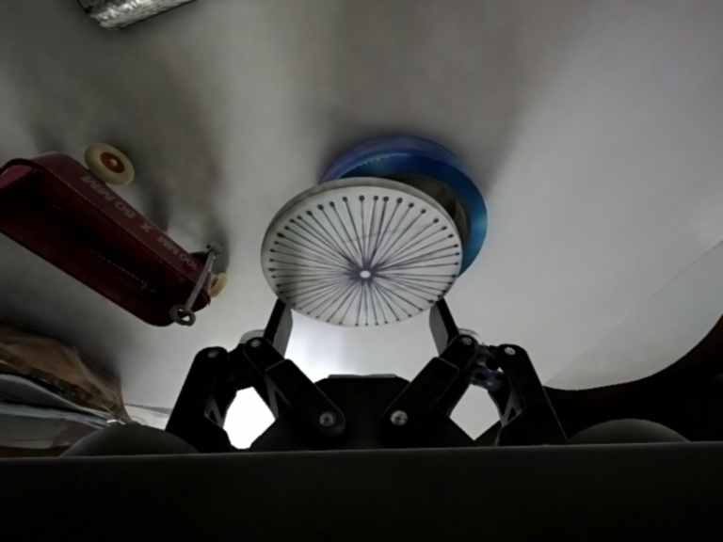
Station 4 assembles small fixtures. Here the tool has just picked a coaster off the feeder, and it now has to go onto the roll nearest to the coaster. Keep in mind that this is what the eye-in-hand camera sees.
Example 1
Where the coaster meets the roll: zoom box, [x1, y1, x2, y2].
[180, 20, 600, 440]
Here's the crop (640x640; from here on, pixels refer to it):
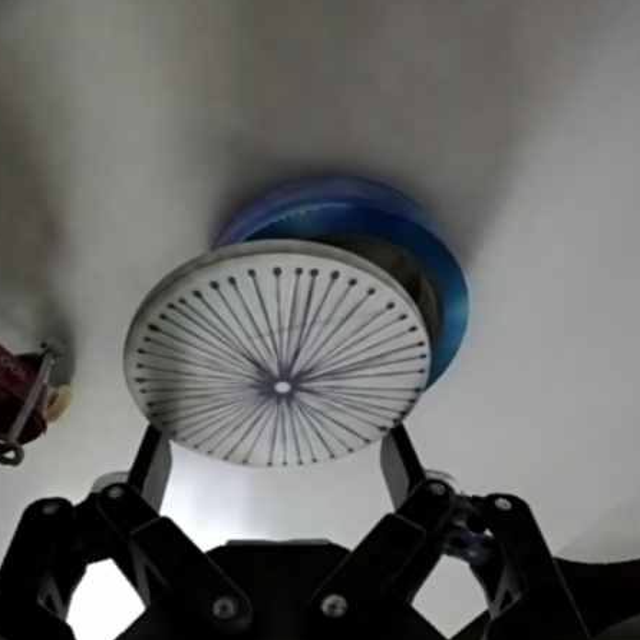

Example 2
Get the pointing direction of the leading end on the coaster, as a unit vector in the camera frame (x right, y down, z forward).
[-0.02, -0.72, 0.69]

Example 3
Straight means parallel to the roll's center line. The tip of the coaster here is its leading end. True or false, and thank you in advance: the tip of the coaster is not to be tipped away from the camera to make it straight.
False

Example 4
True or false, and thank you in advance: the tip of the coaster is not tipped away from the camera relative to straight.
True

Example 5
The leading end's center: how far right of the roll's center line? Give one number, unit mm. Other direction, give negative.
-20

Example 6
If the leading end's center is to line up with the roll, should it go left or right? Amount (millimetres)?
20 mm right

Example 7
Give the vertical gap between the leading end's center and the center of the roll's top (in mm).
10

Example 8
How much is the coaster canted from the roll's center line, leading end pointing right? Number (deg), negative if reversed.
0.5

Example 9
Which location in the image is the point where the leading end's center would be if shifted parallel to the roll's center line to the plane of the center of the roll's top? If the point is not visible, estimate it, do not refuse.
[276, 349]

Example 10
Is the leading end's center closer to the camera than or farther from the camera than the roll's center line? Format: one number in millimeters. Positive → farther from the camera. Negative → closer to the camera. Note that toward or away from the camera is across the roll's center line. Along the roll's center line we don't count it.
4

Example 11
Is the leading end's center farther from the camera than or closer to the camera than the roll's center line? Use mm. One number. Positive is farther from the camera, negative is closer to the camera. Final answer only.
4

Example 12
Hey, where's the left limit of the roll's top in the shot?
[196, 349]

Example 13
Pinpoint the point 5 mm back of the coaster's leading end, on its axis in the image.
[277, 378]

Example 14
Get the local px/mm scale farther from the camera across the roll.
2.2

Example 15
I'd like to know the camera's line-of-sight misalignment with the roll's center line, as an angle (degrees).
37.7

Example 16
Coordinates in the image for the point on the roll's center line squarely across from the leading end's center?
[333, 355]

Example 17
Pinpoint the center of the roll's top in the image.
[330, 337]

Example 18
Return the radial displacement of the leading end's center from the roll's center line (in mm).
20
